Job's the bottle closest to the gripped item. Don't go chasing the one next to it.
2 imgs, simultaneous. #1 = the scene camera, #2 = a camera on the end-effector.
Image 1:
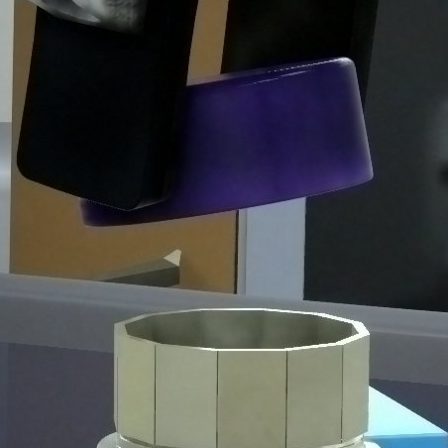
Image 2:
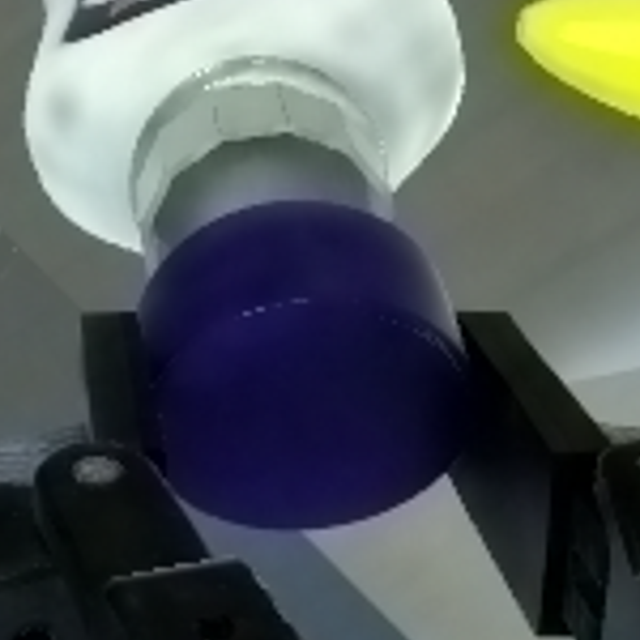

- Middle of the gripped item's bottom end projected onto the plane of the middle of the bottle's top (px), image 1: (227, 327)
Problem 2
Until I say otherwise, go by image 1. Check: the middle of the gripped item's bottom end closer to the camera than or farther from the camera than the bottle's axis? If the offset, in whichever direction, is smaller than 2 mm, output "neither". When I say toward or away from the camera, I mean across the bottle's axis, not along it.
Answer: neither
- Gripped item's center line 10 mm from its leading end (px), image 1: (217, 132)
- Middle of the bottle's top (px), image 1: (240, 328)
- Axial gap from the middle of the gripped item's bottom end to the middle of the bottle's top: 17.7 mm
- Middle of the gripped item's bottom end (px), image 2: (285, 322)
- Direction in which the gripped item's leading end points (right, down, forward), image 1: [0.17, 0.98, 0.06]
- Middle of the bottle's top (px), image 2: (268, 240)
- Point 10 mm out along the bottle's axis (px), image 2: (276, 277)
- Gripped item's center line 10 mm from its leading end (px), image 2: (298, 379)
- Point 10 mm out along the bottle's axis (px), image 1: (241, 258)
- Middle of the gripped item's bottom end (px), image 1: (229, 202)
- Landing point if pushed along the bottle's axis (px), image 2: (270, 252)
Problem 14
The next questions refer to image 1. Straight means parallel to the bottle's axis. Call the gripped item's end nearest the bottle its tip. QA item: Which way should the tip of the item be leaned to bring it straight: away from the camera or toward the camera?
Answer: The tip should be leaned 4° away from the camera.
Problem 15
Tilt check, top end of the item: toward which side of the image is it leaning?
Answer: Left
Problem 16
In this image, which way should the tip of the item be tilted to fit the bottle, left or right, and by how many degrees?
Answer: Left, 11 degrees
